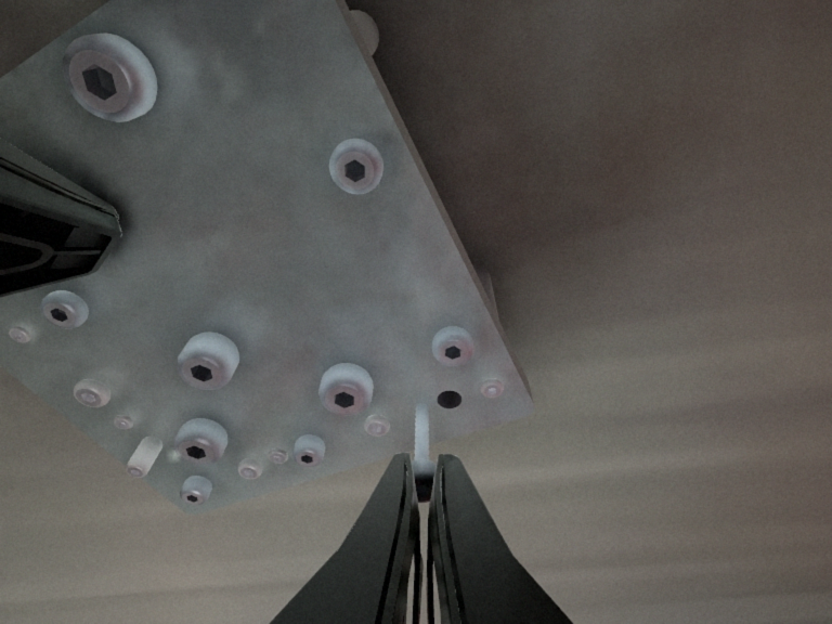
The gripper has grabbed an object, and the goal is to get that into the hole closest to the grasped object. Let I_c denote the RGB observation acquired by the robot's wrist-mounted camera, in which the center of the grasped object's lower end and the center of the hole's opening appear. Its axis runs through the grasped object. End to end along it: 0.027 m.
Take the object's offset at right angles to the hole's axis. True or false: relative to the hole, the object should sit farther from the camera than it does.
False
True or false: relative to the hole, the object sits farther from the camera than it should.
True
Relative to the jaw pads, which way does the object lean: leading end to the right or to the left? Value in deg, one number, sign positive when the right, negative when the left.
0
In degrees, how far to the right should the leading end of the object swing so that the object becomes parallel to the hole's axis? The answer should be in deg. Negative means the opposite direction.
1
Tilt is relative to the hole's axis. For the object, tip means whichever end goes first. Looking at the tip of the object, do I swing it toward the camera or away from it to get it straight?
Toward
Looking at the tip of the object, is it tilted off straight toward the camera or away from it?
Away
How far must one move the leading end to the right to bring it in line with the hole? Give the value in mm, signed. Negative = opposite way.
6.9
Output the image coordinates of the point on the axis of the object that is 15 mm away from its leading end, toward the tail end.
(421, 448)
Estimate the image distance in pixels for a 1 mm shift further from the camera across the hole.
2.9
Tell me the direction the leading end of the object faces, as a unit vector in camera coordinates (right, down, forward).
[0.01, -0.43, 0.90]
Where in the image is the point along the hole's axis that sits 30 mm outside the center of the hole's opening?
(454, 508)
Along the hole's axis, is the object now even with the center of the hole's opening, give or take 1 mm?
yes
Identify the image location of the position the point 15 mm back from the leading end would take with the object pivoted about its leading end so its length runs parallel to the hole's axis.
(420, 455)
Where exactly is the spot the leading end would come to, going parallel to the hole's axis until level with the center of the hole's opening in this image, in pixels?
(422, 406)
